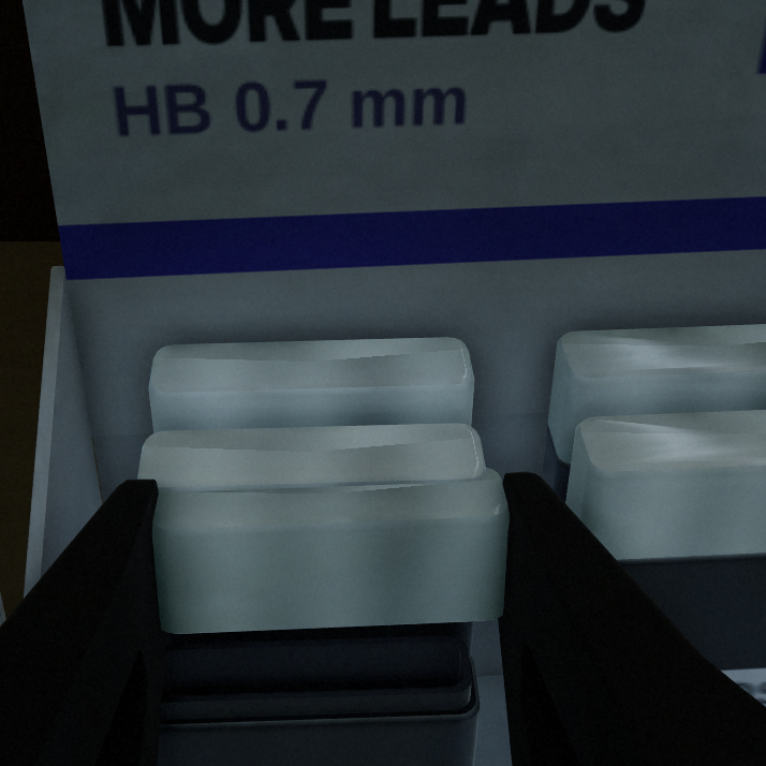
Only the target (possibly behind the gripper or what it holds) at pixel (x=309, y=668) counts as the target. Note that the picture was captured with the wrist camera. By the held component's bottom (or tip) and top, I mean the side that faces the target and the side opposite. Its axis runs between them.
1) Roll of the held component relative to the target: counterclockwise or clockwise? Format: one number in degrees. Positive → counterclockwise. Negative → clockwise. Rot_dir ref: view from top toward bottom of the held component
0
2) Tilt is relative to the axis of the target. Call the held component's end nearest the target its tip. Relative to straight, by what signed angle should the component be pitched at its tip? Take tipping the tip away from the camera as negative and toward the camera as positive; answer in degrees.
-8°
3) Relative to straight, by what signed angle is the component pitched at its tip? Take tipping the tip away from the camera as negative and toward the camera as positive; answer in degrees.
+8°
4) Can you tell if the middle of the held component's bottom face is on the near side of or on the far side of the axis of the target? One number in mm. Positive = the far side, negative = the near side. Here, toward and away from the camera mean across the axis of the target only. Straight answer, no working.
3.3
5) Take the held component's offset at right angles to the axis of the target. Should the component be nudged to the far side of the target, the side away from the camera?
No
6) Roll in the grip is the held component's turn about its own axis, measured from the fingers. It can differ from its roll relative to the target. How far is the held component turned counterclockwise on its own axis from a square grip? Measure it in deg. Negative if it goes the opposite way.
1
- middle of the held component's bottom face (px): (332, 599)
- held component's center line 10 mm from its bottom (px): (329, 512)
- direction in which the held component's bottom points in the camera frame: [0.01, 0.91, 0.42]
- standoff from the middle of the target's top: 5.6 mm
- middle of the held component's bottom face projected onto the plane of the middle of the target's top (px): (332, 639)
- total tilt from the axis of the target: 9 degrees
